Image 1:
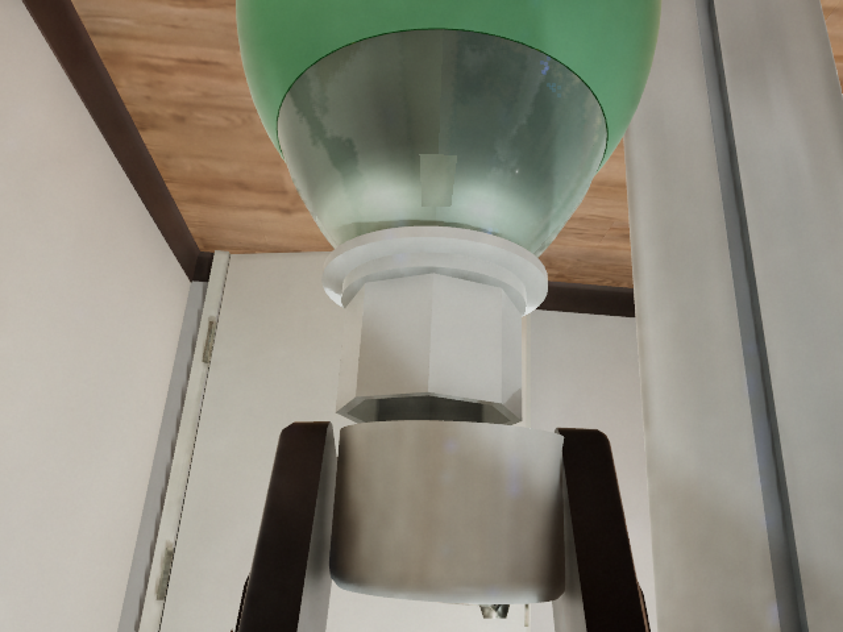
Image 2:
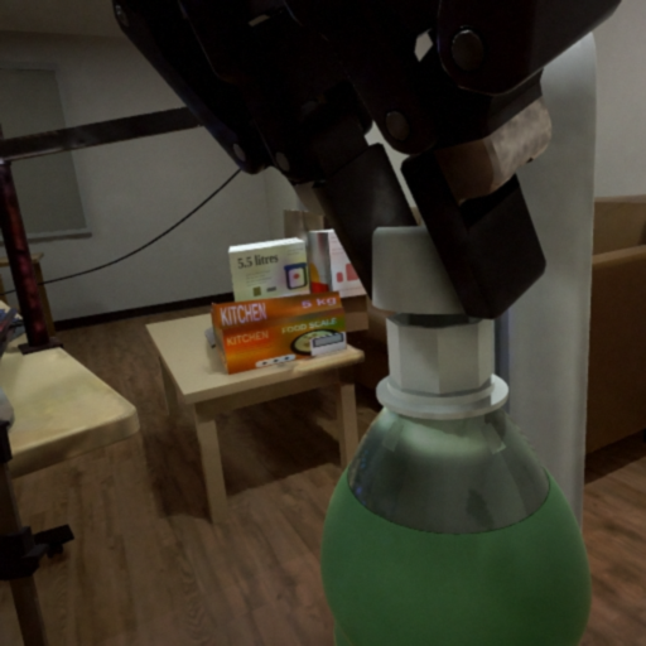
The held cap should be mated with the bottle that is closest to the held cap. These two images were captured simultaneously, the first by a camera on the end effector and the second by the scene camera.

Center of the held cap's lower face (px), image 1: (452, 437)
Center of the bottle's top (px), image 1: (428, 418)
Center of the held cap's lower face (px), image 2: (433, 304)
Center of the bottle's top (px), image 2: (437, 315)
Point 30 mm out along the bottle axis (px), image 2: (432, 187)
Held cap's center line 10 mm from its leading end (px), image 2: (433, 263)
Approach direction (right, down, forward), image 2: [0.09, 0.97, 0.24]
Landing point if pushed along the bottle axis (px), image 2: (433, 311)
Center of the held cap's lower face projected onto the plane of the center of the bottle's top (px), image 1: (452, 422)
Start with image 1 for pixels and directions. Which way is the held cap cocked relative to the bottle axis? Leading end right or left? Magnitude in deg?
Left, 0.7 deg
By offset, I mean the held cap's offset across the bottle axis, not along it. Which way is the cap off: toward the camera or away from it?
Away from the camera, 1.9 mm.
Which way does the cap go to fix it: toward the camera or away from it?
Toward the camera, 1.9 mm.
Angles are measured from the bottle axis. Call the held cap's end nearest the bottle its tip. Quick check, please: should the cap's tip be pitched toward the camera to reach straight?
No
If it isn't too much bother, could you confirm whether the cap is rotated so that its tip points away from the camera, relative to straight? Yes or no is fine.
No
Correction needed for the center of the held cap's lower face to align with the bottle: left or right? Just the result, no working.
Left
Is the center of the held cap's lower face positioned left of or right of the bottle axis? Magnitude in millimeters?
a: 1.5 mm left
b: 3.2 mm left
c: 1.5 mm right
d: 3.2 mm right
d
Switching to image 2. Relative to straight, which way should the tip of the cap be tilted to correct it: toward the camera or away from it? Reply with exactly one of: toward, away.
away
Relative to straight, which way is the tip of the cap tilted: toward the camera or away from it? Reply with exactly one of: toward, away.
toward
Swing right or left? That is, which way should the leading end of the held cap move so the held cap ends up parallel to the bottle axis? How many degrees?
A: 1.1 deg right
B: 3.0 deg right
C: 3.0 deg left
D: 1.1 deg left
B
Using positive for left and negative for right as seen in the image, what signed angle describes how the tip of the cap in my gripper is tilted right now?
3.0°
